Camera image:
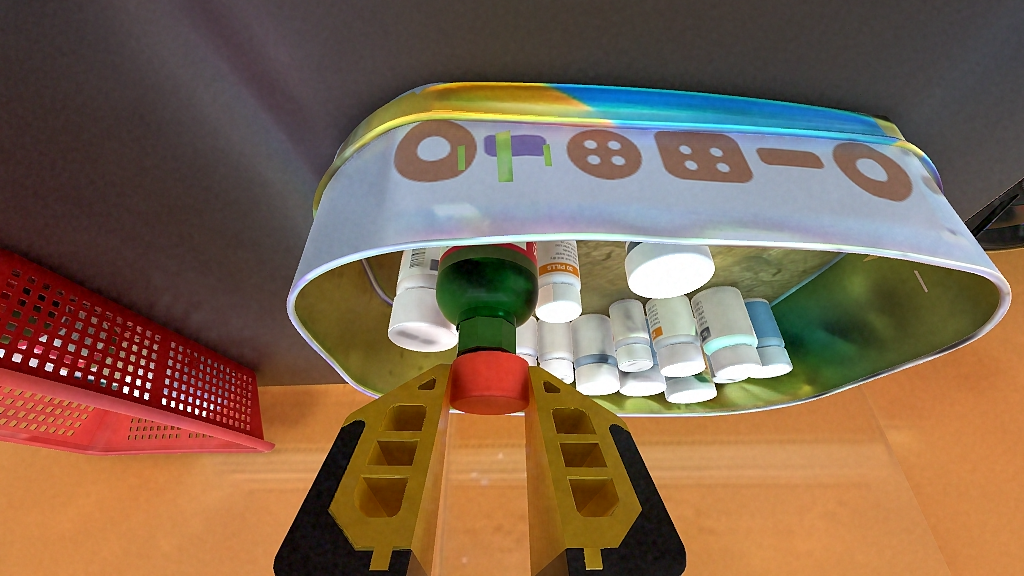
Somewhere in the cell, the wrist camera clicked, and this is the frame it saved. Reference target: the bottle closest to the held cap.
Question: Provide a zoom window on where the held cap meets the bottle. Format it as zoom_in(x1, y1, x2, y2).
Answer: zoom_in(430, 310, 560, 440)
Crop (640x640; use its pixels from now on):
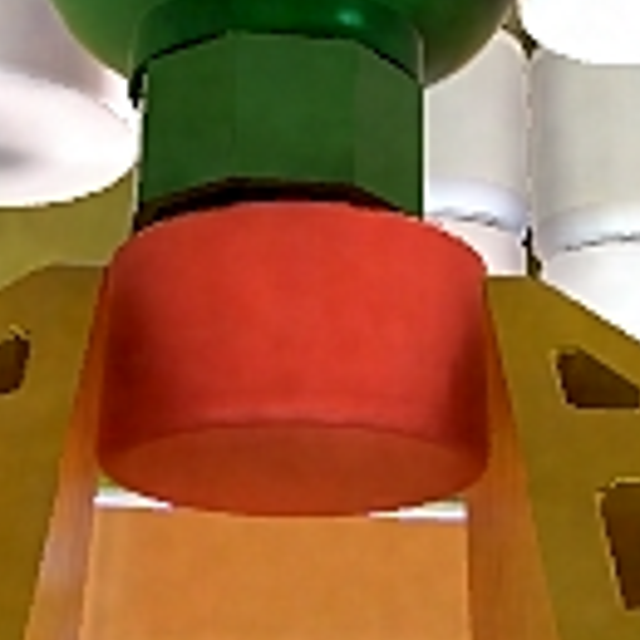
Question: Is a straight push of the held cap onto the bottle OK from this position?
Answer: Not yet. Shift the held cap 1.8 mm left. Then push it straight on.
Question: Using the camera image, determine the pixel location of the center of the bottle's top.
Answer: (276, 234)
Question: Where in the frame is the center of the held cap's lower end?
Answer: (299, 270)
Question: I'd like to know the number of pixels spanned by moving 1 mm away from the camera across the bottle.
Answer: 5.0
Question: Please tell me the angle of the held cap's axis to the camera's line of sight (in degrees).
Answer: 70
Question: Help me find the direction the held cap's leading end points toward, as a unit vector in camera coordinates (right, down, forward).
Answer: [0.00, -0.85, 0.52]
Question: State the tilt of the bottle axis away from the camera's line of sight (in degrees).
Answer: 69
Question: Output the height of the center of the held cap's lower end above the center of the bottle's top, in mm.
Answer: 2.6
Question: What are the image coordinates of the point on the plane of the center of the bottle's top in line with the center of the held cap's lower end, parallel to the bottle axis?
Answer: (300, 236)
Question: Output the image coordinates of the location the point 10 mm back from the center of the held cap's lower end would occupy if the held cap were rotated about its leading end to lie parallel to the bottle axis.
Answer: (295, 407)
